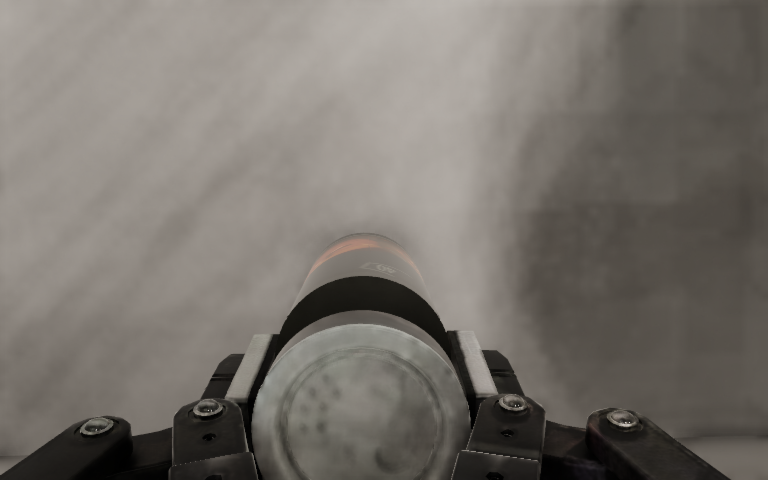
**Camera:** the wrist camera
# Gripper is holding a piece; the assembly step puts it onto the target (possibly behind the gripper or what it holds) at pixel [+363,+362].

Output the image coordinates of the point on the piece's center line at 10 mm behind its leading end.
[361, 427]

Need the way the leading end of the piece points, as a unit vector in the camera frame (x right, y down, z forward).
[-0.01, -0.12, 0.99]

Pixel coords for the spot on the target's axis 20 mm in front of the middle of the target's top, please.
[362, 394]

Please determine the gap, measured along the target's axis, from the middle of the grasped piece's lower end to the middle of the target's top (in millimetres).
18.5 mm

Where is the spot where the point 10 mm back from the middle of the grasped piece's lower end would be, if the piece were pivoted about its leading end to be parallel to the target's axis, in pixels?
[362, 428]

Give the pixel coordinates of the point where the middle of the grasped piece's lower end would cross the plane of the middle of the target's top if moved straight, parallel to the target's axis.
[363, 376]

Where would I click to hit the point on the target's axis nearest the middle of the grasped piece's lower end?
[362, 391]

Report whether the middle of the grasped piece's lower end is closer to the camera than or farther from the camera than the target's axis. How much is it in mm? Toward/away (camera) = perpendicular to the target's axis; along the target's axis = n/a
Farther, 3.4 mm

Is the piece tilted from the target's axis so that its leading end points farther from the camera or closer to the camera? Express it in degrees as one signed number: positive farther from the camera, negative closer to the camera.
1
